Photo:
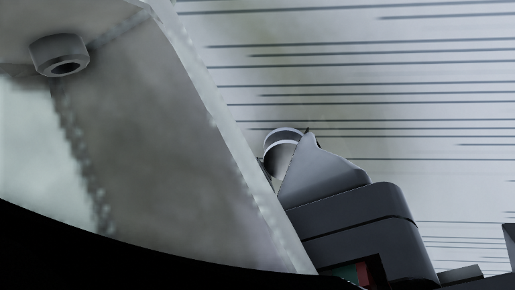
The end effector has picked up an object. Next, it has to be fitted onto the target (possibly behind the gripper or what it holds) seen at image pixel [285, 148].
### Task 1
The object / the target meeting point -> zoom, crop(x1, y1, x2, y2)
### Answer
crop(250, 100, 350, 200)
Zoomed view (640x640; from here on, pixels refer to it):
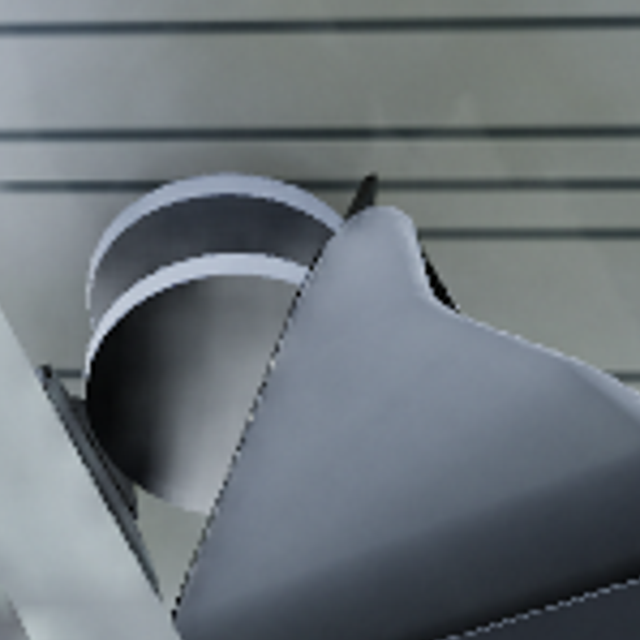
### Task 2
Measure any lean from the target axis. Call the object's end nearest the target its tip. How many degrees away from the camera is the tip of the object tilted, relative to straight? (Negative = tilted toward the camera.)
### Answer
5°
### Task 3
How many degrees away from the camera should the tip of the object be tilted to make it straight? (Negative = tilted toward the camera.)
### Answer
-5°
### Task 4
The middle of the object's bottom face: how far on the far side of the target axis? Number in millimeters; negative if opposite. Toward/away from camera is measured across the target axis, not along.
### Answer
-2.4
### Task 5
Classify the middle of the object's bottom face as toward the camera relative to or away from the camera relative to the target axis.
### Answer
toward
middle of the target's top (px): (229, 307)
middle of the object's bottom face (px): (236, 371)
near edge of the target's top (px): (231, 191)
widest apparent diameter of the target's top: 285 px
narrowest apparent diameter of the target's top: 217 px
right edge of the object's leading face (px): (386, 374)
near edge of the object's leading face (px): (239, 245)
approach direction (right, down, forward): [0.08, -0.63, 0.78]
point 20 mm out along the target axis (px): (224, 507)
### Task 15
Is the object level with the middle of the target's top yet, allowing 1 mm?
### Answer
no
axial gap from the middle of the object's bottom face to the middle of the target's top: 9.7 mm
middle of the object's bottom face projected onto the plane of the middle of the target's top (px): (238, 280)
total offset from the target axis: 2.5 mm
